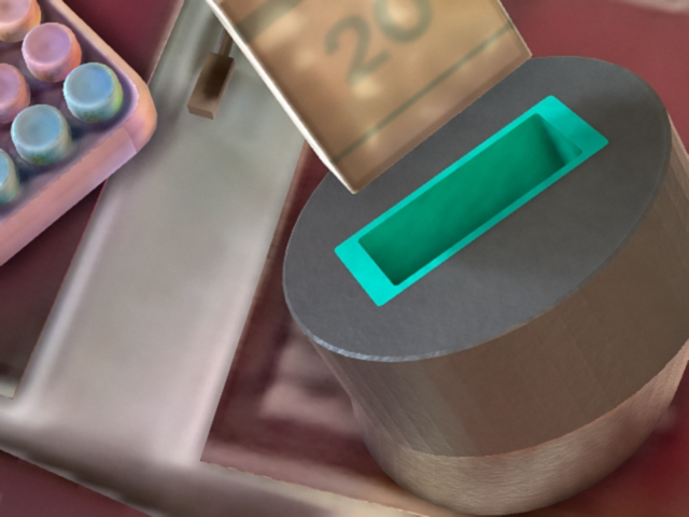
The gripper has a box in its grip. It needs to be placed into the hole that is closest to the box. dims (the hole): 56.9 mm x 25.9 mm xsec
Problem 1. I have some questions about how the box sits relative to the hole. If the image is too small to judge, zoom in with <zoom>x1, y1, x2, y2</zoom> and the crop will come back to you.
<zoom>299, 0, 689, 390</zoom>
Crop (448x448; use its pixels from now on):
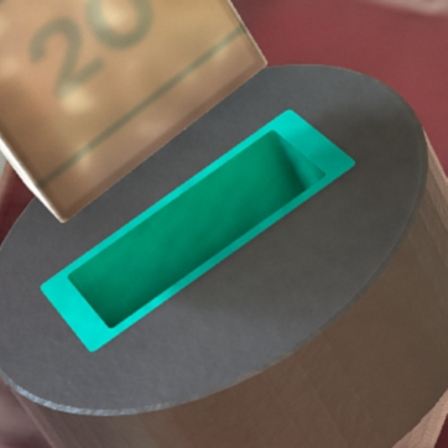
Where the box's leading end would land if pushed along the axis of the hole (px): x=192, y=206
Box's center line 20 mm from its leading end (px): x=98, y=55
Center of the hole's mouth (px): x=193, y=226
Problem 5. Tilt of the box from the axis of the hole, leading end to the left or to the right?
Right
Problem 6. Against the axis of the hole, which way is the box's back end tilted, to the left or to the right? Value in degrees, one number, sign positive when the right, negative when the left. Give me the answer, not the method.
-3
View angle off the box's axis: 60°
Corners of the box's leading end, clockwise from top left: x=24, y=184, x=222, y=31, x=269, y=64, x=63, y=224
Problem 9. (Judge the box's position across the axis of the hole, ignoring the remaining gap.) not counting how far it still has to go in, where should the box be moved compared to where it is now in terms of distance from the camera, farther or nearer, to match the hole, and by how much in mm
nearer, 7 mm
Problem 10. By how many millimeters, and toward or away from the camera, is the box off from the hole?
7 mm away from the camera.
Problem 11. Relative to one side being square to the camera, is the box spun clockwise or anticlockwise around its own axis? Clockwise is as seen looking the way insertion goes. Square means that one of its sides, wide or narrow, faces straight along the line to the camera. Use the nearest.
Anticlockwise
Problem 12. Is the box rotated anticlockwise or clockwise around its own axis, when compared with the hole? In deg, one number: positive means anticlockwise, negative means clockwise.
1
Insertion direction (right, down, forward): [0.46, 0.68, 0.57]
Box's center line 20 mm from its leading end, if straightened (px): x=103, y=55
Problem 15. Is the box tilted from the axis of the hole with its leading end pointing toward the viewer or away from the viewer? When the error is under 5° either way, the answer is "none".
none
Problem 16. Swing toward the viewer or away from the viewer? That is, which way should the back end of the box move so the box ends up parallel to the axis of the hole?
Toward
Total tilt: 4°
